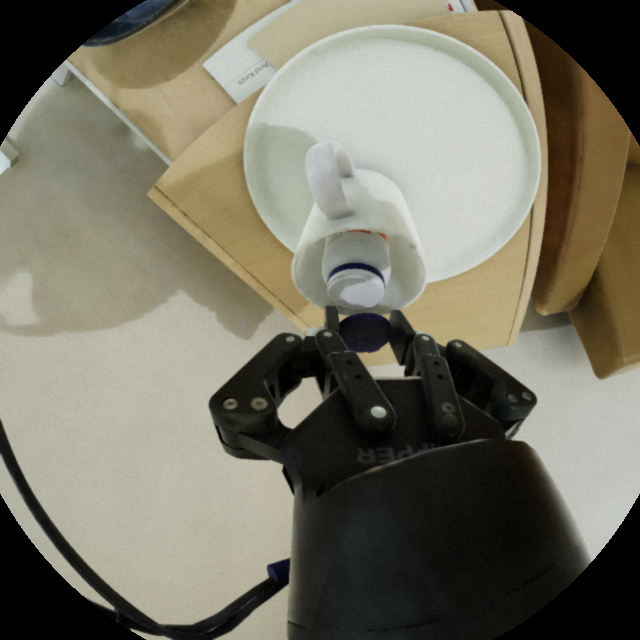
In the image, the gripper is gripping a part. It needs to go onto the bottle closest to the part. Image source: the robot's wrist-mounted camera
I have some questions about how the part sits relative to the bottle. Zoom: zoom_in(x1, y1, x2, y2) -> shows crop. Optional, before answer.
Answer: zoom_in(300, 240, 430, 370)
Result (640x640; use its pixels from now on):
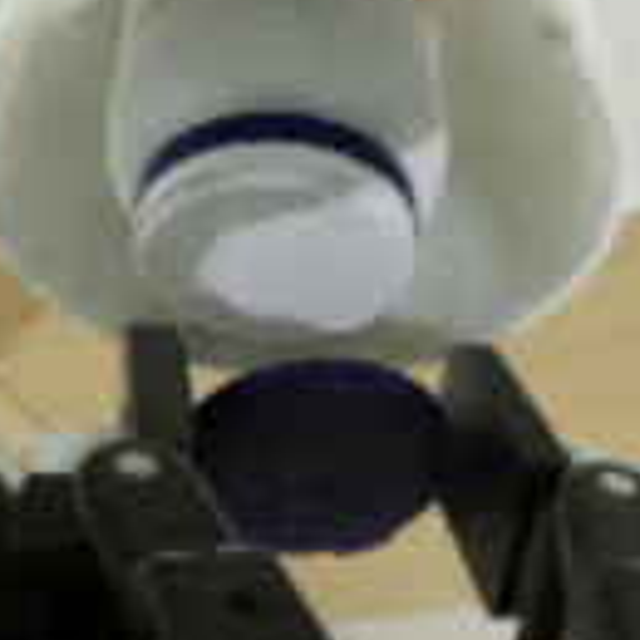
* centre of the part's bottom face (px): x=312, y=454
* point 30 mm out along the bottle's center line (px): x=264, y=476
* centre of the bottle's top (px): x=272, y=273
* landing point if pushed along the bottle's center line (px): x=315, y=346
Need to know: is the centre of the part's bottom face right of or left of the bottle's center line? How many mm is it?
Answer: right, 6.1 mm
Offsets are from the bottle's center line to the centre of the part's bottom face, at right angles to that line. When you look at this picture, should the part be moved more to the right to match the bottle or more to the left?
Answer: left
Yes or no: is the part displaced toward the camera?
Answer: No
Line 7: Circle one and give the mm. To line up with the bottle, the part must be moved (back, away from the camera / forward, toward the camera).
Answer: Forward, toward the camera, 17.1 mm
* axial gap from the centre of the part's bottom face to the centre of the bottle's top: 17.6 mm
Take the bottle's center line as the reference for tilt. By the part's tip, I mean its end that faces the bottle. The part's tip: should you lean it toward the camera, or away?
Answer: toward
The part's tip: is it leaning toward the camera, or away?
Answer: away
